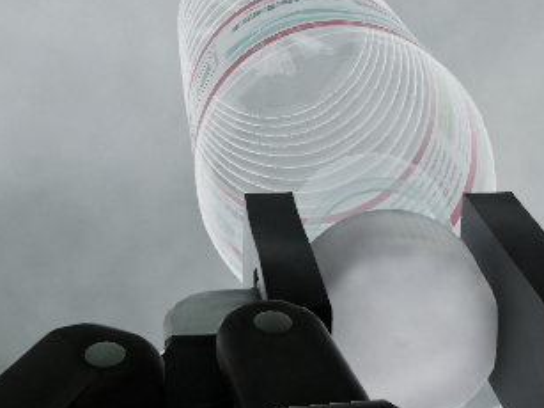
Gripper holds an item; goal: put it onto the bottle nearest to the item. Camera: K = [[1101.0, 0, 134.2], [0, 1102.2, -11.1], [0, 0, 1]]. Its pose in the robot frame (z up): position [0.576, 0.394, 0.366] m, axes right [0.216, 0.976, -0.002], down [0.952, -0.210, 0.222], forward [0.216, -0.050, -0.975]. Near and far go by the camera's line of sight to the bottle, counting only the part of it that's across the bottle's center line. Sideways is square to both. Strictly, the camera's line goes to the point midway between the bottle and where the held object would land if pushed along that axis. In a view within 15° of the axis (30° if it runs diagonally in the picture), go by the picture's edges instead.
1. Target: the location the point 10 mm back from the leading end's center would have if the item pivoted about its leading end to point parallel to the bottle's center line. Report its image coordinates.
(401,337)

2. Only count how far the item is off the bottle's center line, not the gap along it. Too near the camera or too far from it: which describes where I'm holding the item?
Too near the camera.

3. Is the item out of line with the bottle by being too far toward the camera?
Yes

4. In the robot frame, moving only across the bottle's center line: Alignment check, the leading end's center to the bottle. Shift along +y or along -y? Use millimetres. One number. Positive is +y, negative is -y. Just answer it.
5.5

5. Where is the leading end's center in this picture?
(384,299)

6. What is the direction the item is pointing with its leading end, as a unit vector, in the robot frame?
[0.02, 0.01, -1.00]

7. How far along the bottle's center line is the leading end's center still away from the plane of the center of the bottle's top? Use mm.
40.8 mm

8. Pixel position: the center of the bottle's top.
(378,253)

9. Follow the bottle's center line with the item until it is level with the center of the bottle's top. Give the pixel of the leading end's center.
(334,185)

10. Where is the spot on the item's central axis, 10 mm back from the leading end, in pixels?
(400,336)

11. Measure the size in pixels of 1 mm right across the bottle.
5.6

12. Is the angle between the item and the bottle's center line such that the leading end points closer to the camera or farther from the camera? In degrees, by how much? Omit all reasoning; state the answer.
1° farther

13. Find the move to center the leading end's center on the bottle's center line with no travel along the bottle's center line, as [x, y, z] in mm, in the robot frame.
[14.6, 5.5, 0.0]

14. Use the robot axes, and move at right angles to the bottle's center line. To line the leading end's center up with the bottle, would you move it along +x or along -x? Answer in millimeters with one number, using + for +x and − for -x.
14.6
